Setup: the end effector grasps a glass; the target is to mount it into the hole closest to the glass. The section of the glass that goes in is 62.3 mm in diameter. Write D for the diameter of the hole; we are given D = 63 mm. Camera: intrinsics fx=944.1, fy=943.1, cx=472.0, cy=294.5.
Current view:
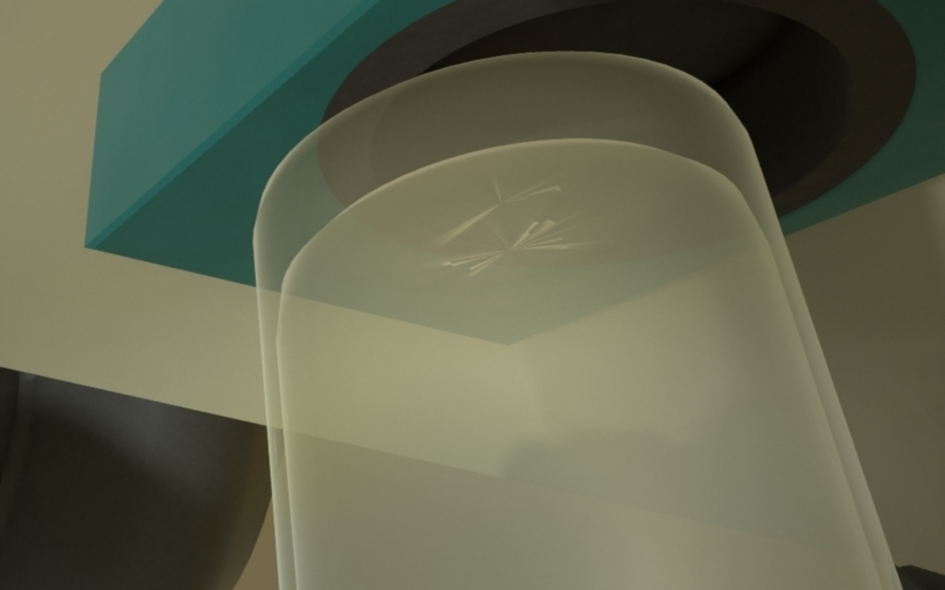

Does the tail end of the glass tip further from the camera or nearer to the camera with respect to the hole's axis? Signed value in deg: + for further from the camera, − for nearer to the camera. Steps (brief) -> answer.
If it were straight, the glass would be seen about 63° from end-on
It's seen about 60° from end-on
Its tail end leans 63 - 60 = 3° nearer to the camera, so its leading end points further from the camera
Answer: -3
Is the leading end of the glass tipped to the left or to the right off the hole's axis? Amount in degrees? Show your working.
Leading end at [499, 194]
30 mm back along its center line: [544, 417]
If it were straight, that would be at [517, 423]
The difference has a component of 27.2 px to the right
At about 8.61 px/mm, that's 27.2 / 8.61 = 3.2 mm
Its tail end leans asin(3.2 / 30) = 6° that way, so its leading end points to the left
Answer: 6° left
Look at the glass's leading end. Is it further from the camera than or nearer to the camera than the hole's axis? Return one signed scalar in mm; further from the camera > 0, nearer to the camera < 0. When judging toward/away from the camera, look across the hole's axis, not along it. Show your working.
Leading end at [499, 194], hole at [607, 153]
Gap along the axis ≈ 6.5 mm
Pushed straight in, it lands at [495, 150]
Its miss has a component of 16.3 px nearer to the camera
Scale that way ≈ 3.76 px/mm
Offset = 16.3 / 3.76 = 4.3 mm
Answer: -4.3
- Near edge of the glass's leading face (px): [466, 50]
